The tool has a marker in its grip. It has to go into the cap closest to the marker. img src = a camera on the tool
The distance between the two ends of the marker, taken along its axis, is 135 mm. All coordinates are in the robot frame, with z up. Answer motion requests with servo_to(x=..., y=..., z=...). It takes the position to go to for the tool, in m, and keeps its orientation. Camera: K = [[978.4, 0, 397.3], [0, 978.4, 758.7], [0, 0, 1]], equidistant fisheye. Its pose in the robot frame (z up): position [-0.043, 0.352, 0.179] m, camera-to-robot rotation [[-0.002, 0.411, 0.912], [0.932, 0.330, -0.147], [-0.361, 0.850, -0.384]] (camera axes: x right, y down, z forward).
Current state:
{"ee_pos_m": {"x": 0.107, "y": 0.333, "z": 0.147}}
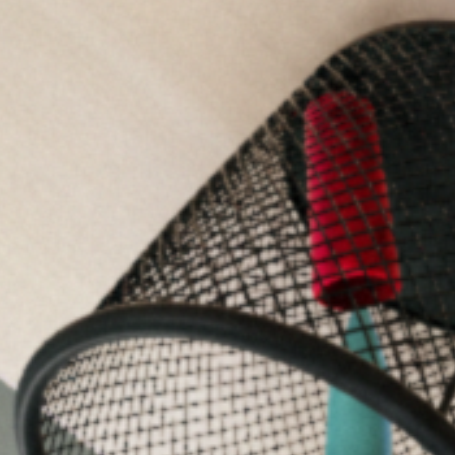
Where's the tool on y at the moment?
0.333 m

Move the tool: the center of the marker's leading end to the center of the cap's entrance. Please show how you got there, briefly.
Now at {"x": 0.107, "y": 0.333, "z": 0.147}
Move by {"x": -0.002, "y": -0.002, "z": -0.002}
x: 0.107 - 0.002 = 0.105
y: 0.333 - 0.002 = 0.331
z: 0.147 - 0.002 = 0.145
Answer: servo_to(x=0.105, y=0.331, z=0.145)
